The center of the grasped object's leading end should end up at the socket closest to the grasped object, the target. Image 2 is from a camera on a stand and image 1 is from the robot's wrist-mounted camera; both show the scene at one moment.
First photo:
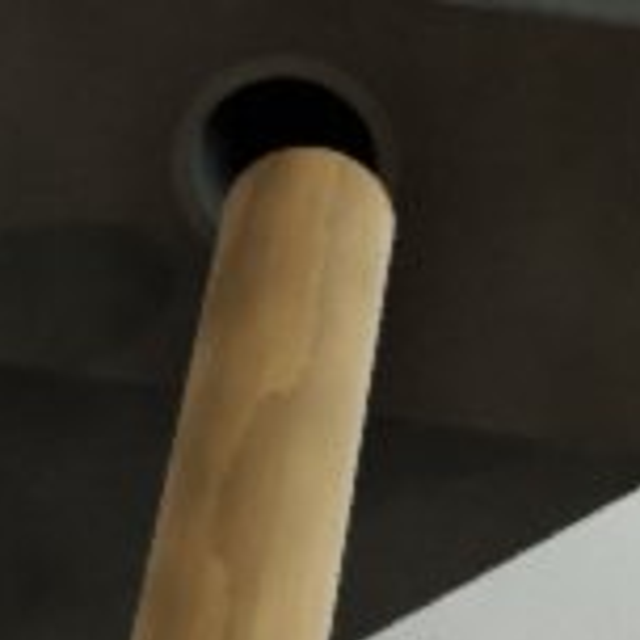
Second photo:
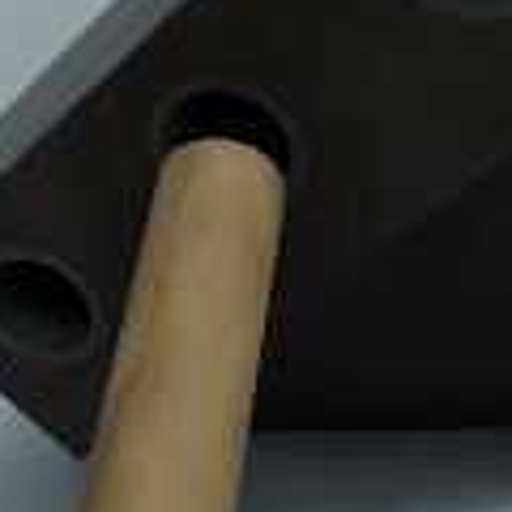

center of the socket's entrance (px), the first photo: (284,167)
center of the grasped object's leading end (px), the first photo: (310,209)
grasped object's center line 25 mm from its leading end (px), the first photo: (253,513)
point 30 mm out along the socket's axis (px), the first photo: (206,421)
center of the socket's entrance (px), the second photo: (226,147)
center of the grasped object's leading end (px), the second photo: (223,174)
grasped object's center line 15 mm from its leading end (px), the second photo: (189,344)
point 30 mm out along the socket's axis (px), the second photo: (74,454)
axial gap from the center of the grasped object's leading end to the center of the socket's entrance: 4.8 mm
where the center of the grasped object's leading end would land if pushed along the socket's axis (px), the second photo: (243,133)
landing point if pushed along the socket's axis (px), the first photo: (321,173)

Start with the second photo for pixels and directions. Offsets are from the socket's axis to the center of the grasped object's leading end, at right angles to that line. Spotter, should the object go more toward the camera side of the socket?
No

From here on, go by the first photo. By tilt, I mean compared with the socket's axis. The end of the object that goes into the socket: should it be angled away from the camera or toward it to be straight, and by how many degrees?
Away from the camera, 9°

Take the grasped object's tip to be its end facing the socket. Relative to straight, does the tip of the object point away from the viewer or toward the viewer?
toward
